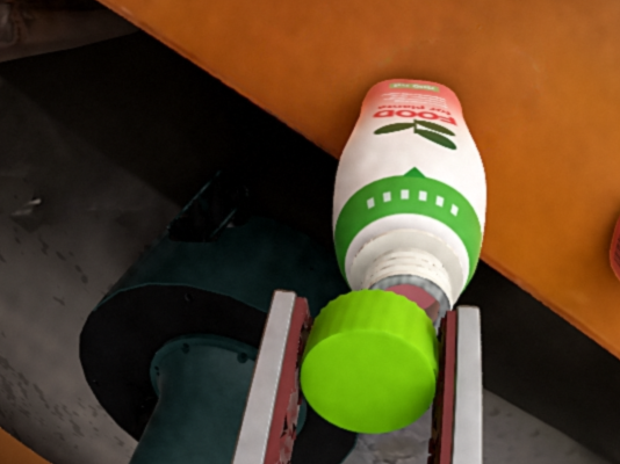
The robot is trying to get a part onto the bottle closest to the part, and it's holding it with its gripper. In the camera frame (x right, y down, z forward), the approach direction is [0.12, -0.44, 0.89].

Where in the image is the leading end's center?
[373, 345]
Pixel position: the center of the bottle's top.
[405, 312]
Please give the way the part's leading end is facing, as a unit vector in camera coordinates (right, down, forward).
[0.13, -0.32, 0.94]
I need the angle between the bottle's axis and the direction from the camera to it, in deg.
38
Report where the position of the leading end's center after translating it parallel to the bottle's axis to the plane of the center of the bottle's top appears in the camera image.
[378, 303]
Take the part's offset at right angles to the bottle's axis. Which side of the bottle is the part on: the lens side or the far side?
the lens side
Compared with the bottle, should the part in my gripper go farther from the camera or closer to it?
It should go farther from the camera.
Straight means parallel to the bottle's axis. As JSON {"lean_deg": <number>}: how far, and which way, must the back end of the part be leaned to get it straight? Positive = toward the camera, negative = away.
{"lean_deg": -8}
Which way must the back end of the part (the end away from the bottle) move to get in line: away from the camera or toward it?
Away from the camera
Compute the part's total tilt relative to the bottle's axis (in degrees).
8
